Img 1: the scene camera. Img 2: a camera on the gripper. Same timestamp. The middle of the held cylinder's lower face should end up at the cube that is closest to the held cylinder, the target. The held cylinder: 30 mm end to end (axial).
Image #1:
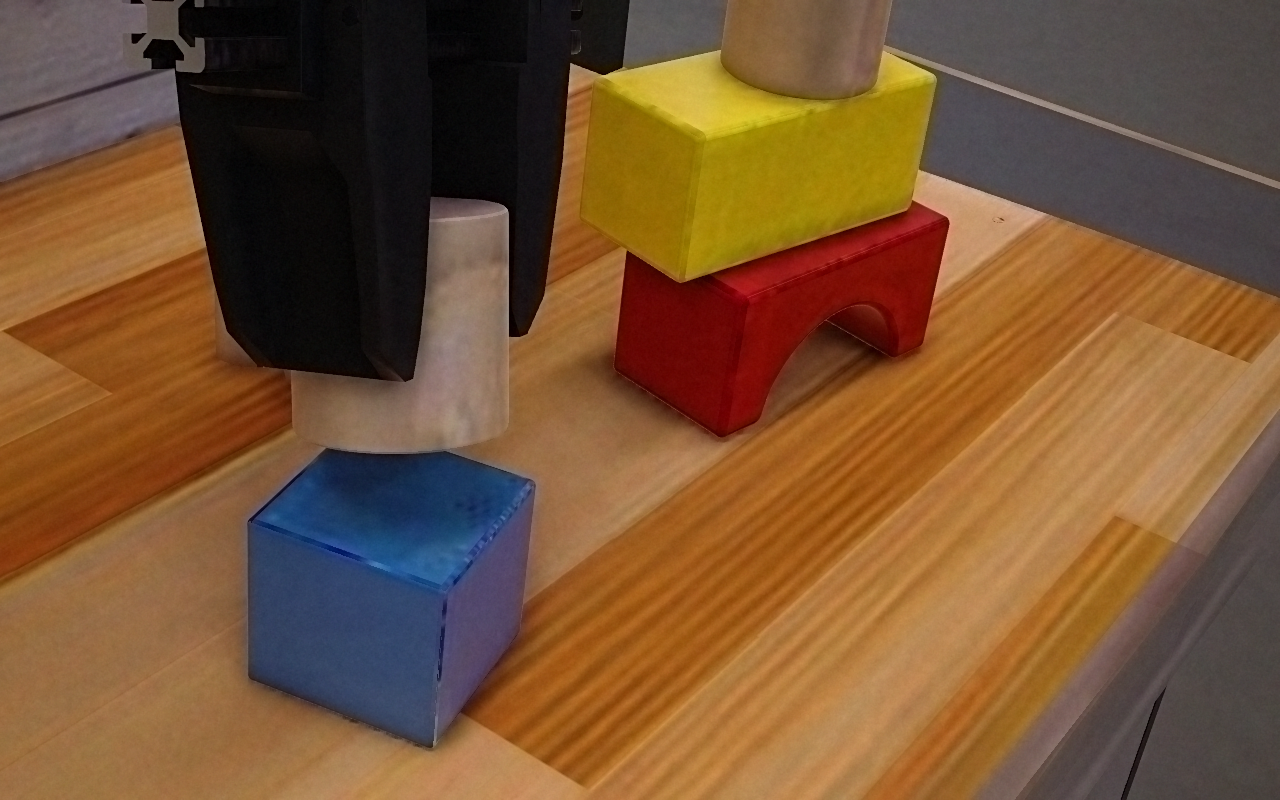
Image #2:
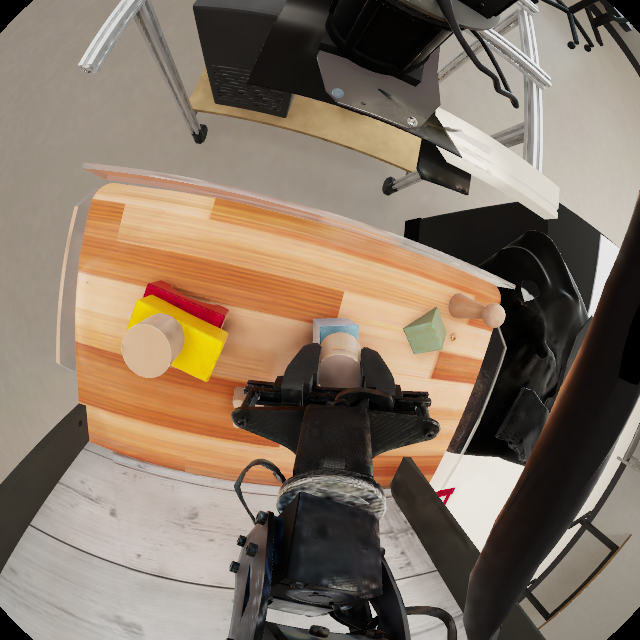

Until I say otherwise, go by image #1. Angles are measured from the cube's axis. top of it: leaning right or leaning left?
left
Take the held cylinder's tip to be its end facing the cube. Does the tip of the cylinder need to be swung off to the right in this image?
No.
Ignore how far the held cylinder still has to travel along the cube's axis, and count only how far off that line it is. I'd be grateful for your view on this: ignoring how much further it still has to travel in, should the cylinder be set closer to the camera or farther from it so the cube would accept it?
closer
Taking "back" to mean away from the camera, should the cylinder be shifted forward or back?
forward
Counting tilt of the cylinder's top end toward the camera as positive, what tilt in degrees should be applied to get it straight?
20°
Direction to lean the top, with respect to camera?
Toward the camera.
